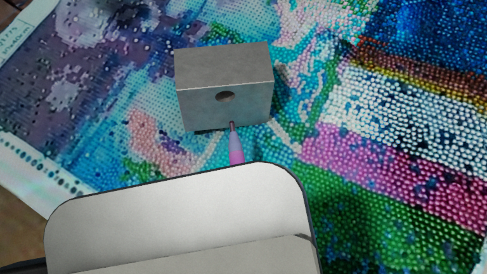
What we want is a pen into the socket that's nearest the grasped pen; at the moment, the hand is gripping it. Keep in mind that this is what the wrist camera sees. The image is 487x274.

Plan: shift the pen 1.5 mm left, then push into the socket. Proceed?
Not yet. Tilt the pen's tail end 5° toward the camera, pivoting on its leading end. Then make that move, and push it straight in.

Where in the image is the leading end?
(231, 121)

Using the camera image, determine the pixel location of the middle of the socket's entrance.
(225, 96)

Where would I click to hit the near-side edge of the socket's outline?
(224, 90)

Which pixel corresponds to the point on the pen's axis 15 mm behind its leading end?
(235, 150)

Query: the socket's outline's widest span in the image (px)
20 px

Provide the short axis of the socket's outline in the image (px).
11 px

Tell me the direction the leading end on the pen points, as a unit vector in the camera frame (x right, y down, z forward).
[-0.14, -0.92, 0.37]

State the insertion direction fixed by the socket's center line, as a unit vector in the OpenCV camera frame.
[-0.12, -0.88, 0.46]

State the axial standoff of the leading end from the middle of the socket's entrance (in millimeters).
15.1 mm

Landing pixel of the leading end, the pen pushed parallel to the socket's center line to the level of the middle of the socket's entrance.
(228, 95)

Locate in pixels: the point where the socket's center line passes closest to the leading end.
(228, 122)

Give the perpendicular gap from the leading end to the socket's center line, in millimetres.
1.6 mm

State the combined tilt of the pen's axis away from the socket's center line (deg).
5°
